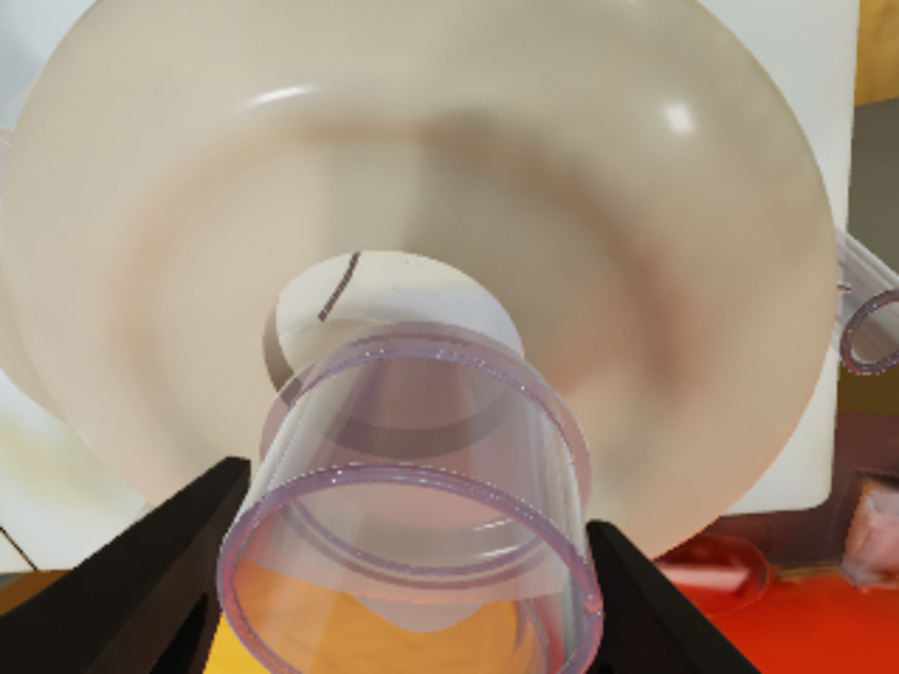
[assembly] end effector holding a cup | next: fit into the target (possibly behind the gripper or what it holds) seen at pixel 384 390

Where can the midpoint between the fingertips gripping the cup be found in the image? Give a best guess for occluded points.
[412, 525]

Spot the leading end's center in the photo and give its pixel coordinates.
[427, 433]

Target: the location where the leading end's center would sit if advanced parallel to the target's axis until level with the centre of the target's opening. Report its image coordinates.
[431, 401]

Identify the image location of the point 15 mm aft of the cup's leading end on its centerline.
[417, 513]

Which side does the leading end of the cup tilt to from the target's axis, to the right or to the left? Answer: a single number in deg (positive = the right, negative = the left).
1

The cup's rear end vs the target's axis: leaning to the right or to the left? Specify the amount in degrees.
1 degree left

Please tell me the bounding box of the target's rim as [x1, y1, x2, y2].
[108, 113, 678, 567]

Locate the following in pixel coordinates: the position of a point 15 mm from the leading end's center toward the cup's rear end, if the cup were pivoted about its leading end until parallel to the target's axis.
[417, 518]

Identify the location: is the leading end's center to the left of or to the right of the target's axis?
right

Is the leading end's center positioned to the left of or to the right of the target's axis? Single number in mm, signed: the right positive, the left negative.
7.8

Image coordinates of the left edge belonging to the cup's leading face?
[298, 409]

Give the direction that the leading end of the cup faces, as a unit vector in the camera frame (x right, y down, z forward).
[0.11, -0.44, 0.89]

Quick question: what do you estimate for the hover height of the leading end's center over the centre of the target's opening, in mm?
7.1

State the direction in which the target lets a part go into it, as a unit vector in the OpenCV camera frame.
[0.11, -0.49, 0.86]

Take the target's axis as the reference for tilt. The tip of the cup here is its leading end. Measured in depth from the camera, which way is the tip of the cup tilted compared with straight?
Away from the camera
